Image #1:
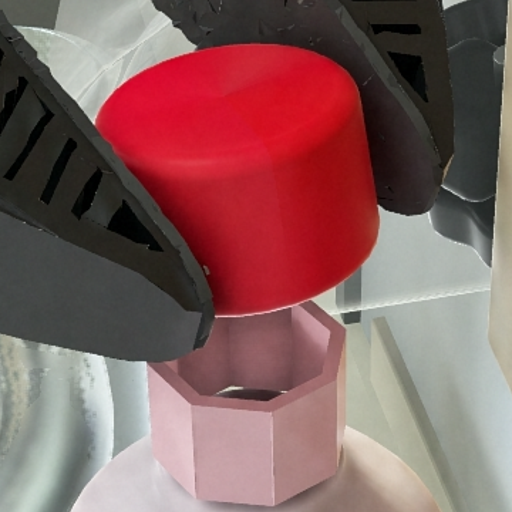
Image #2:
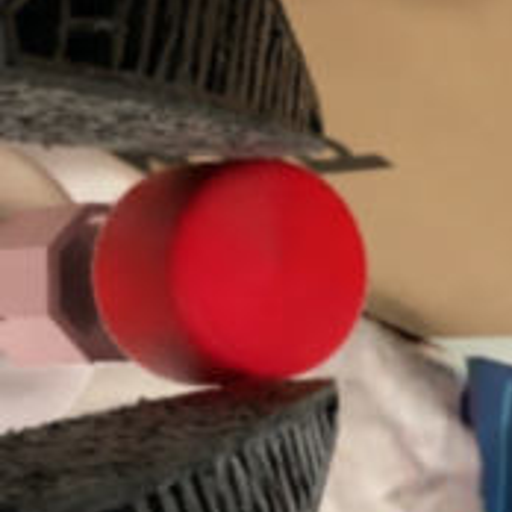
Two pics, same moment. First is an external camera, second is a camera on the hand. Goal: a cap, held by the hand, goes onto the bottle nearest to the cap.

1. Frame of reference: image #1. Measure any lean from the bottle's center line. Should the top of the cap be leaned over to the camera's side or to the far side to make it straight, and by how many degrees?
To the camera's side, 8 degrees.
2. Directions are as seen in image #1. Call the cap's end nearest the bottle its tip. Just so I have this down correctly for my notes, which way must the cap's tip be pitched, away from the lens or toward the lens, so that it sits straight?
Away
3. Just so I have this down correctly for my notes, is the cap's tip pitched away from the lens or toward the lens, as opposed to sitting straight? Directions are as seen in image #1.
Toward
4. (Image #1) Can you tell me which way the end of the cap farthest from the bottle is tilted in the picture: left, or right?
Left
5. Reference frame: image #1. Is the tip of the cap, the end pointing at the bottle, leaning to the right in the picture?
Yes
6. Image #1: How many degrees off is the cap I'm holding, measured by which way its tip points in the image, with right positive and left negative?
6°
